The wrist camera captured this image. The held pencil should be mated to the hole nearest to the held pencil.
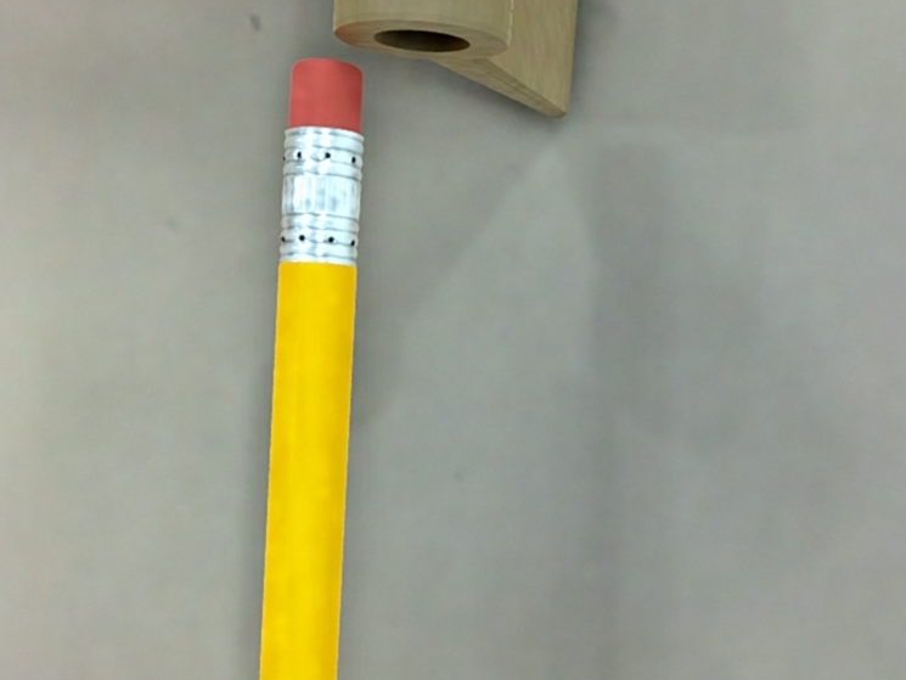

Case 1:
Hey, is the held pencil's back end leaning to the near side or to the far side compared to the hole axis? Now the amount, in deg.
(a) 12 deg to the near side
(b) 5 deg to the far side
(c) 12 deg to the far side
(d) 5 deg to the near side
d
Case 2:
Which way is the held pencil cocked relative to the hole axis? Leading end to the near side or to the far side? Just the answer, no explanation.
far side
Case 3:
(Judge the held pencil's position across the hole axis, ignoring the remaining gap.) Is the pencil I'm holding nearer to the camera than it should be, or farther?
It's farther than it should be.
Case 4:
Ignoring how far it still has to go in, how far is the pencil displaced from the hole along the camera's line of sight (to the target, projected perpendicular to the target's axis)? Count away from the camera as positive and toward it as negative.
+2.8 mm
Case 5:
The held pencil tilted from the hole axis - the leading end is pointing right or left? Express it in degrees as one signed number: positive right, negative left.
-1
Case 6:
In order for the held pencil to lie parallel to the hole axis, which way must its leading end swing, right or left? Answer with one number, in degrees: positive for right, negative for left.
1
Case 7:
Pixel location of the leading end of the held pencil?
(327,67)
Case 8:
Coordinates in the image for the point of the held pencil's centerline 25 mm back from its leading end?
(314,335)
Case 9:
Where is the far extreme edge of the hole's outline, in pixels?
(418,51)
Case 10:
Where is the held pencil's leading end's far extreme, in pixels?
(328,76)
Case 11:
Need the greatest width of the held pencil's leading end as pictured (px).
72
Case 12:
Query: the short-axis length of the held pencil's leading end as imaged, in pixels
19
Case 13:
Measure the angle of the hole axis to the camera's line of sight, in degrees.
78
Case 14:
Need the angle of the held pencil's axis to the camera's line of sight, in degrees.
75
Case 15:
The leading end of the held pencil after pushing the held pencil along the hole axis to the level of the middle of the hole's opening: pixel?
(329,39)
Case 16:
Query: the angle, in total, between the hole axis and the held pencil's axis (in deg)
5
